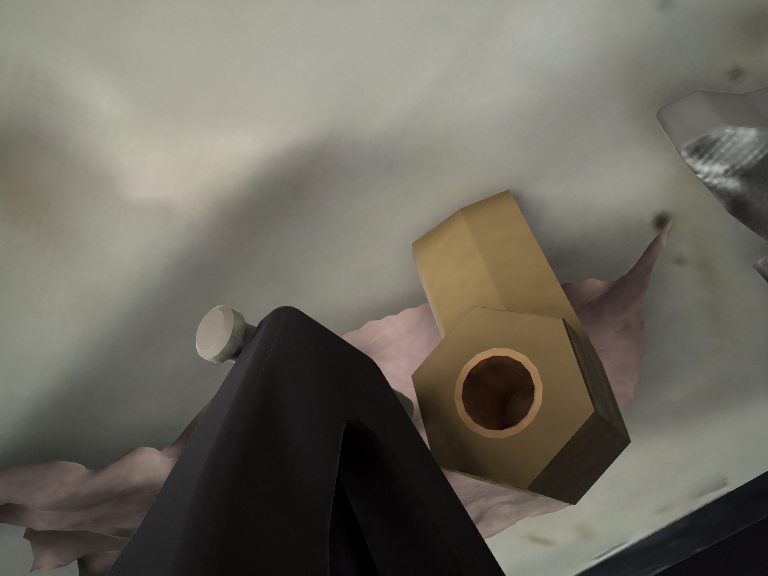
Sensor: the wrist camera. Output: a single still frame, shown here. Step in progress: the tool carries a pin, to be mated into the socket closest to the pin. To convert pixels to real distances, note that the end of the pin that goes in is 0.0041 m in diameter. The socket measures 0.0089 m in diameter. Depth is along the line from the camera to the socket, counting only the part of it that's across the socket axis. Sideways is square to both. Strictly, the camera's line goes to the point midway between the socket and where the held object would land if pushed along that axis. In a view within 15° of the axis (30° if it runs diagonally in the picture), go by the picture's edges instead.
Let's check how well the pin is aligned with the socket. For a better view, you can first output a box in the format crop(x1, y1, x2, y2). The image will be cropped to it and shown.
crop(240, 176, 640, 576)
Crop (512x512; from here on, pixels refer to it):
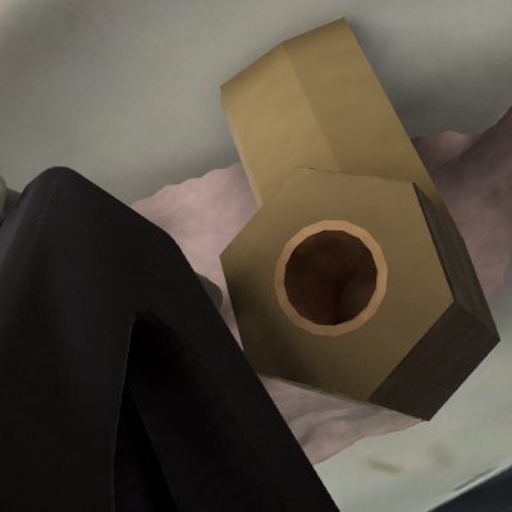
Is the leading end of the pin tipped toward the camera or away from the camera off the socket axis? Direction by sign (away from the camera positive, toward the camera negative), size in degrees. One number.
-17
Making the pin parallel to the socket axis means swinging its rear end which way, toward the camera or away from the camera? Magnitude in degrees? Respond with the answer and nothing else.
17° toward
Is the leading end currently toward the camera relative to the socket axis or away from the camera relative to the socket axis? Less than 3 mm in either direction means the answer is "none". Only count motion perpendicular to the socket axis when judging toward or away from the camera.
away
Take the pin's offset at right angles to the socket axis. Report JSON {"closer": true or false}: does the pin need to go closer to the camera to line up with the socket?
{"closer": true}
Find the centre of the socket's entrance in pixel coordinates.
[329, 277]
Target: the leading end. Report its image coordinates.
[208, 301]
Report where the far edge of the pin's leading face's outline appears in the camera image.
[194, 294]
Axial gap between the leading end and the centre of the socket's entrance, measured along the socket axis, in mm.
2.9 mm
